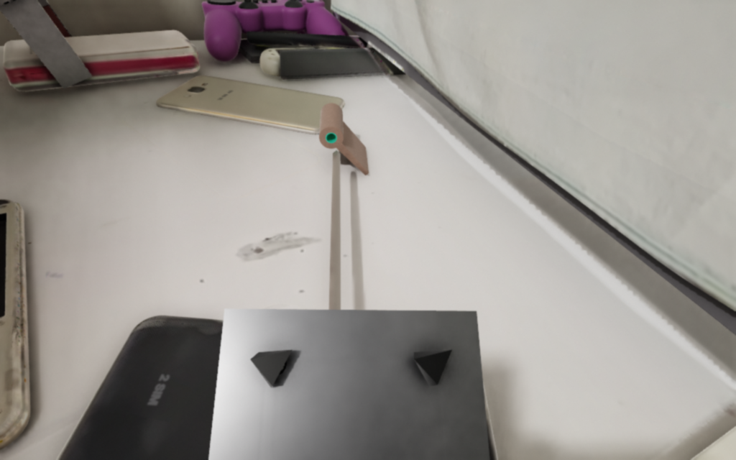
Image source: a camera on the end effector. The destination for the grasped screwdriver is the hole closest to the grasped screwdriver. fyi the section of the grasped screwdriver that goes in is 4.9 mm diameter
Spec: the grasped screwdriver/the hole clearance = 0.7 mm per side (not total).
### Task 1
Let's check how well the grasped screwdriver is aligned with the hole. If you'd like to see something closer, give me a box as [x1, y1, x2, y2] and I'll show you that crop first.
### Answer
[290, 120, 390, 220]
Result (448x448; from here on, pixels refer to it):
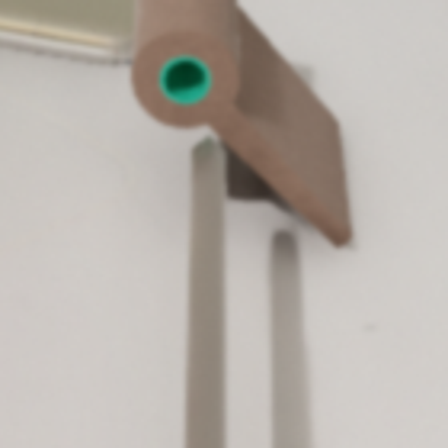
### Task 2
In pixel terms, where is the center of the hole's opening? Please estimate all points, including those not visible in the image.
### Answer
[185, 80]
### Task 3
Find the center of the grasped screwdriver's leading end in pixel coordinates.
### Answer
[208, 137]
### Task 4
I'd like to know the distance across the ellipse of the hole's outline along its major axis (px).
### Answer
42
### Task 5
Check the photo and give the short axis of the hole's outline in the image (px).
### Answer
39
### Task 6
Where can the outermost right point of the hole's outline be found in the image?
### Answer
[206, 80]
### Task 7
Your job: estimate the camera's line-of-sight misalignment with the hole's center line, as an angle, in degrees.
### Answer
27
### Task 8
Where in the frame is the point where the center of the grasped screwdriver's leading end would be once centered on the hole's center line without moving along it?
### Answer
[184, 112]
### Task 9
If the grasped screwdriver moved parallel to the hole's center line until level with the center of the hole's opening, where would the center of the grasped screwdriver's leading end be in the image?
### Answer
[208, 104]
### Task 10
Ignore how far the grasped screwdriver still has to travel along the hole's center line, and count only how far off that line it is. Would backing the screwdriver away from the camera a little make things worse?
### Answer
Yes
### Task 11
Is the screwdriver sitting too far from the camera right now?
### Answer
Yes
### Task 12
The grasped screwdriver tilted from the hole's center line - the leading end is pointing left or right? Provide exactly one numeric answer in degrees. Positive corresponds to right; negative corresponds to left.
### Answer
0
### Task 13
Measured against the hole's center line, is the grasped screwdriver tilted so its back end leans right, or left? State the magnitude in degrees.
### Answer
0 degrees
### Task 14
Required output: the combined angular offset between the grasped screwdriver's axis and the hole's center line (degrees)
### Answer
0
